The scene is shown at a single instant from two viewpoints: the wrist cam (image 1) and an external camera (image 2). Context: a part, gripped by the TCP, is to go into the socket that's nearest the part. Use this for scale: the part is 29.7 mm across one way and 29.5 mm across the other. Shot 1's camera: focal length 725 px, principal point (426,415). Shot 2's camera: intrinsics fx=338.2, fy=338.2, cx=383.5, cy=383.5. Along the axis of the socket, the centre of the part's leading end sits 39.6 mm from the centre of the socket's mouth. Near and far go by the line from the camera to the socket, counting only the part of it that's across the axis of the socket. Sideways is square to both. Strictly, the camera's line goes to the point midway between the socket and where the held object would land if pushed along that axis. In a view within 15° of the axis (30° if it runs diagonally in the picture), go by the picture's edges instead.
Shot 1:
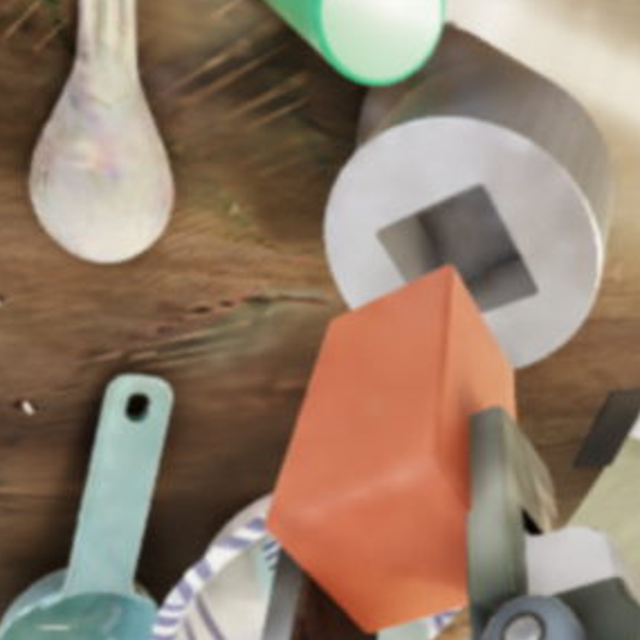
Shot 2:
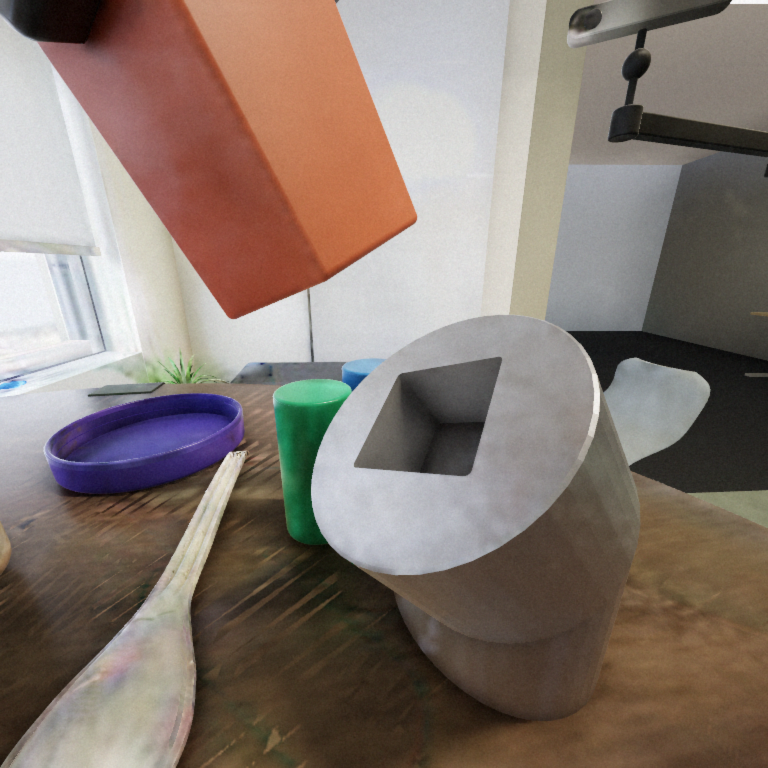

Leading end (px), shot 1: (423,345)
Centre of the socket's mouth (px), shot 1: (456,262)
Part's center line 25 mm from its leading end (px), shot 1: (413,418)
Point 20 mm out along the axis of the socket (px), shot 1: (437,304)
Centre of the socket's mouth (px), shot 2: (425,412)
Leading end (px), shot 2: (324,271)
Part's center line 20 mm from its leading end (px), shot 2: (264,158)
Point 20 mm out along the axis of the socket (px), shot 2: (379,354)
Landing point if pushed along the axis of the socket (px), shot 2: (426,404)
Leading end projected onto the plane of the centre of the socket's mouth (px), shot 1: (464,255)
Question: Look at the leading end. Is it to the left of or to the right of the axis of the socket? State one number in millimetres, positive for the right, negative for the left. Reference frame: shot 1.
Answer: 1
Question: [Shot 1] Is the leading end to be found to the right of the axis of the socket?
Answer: Yes
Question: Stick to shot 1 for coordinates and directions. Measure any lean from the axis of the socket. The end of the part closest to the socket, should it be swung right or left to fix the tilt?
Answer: It should be swung right.
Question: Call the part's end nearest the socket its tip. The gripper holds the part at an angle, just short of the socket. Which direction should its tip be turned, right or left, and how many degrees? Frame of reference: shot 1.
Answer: Right, 9 degrees
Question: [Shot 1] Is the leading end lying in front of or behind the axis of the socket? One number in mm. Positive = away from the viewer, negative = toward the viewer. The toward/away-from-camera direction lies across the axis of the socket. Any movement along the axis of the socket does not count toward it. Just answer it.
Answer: -3
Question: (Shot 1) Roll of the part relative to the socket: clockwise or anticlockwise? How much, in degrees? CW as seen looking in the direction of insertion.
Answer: 1 degree clockwise
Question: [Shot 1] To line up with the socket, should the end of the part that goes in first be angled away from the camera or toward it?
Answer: toward
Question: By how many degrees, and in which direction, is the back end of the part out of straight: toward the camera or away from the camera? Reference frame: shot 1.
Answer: 8°, toward the camera
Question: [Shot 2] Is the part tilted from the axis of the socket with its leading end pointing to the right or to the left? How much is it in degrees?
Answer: 10 degrees left
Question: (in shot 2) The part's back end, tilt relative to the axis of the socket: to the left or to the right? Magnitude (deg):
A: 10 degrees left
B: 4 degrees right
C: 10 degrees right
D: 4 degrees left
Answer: C
